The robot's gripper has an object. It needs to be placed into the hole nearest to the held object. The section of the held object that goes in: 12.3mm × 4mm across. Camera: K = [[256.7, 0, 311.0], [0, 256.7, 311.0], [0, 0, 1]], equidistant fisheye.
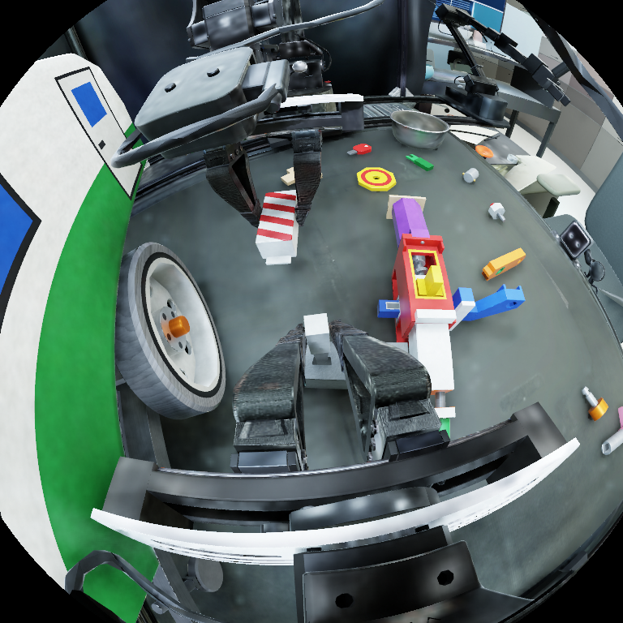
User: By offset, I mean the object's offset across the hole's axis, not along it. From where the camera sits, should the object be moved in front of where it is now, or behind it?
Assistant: in front

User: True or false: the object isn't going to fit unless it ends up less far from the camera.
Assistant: True

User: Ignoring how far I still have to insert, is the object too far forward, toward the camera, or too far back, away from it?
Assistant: It's too far back.

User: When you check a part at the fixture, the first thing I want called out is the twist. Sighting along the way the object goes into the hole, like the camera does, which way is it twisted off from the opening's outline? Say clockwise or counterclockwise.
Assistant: counterclockwise

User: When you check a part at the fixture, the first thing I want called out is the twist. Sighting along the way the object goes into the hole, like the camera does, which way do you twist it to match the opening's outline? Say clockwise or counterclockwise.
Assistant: clockwise
